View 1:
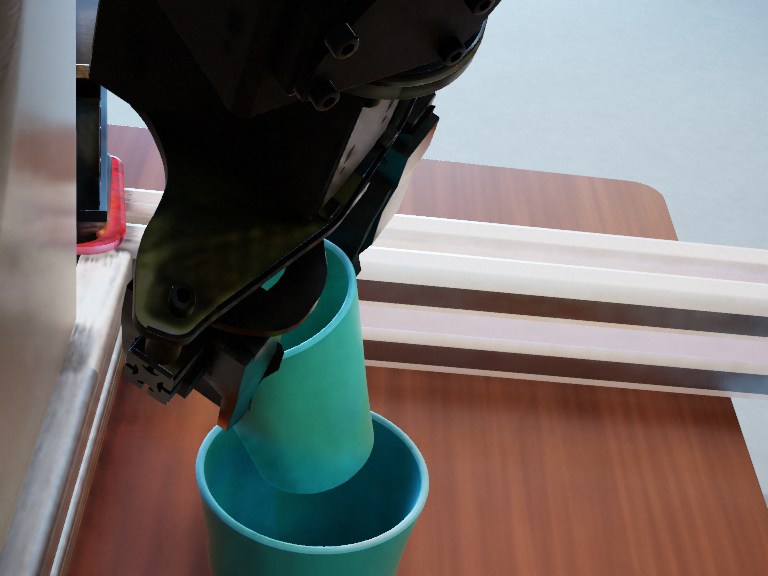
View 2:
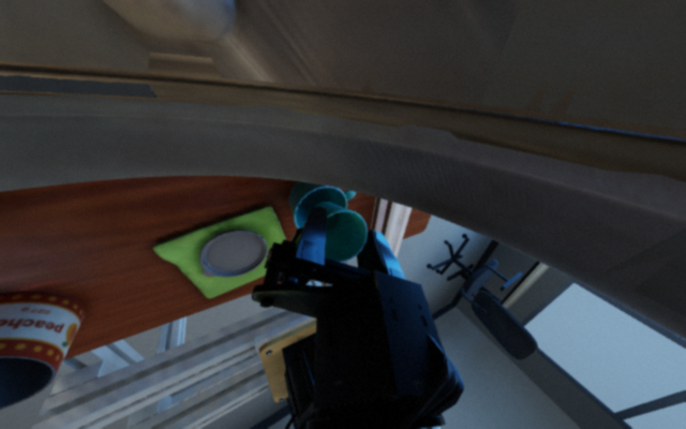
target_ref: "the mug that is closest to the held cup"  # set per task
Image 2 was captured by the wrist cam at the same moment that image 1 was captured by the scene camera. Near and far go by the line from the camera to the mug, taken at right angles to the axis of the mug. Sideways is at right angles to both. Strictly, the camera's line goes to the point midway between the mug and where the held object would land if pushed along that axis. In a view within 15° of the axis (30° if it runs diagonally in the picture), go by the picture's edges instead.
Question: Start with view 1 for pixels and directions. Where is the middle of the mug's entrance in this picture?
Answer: x=313, y=467
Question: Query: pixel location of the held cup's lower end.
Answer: x=315, y=447
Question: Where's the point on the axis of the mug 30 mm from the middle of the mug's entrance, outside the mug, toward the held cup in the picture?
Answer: x=325, y=372
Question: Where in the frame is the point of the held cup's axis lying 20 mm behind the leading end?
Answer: x=296, y=393
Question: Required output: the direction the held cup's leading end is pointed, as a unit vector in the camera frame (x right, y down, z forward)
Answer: [0.18, 0.72, 0.67]
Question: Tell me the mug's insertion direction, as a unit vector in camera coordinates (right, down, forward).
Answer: [-0.12, 0.83, 0.55]
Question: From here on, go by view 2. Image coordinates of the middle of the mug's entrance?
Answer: x=322, y=212
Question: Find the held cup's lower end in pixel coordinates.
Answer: x=325, y=216
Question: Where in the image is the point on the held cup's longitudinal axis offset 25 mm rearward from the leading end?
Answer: x=331, y=224
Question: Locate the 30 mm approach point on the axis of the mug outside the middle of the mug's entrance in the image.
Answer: x=335, y=230
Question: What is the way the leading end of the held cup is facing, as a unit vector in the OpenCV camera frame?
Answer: [-0.32, -0.28, 0.90]
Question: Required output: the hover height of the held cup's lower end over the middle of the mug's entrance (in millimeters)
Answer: 6.8
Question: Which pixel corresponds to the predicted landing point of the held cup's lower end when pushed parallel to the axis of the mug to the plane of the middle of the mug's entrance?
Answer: x=322, y=212
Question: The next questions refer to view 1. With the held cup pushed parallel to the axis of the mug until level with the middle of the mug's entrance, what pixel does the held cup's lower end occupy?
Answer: x=312, y=468
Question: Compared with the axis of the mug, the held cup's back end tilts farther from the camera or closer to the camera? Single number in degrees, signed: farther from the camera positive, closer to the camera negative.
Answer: -11
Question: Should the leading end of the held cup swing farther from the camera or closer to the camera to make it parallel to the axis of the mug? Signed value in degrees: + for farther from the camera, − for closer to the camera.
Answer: -11
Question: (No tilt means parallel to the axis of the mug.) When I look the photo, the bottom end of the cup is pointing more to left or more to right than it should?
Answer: right
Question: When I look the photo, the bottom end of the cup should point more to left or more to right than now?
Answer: left
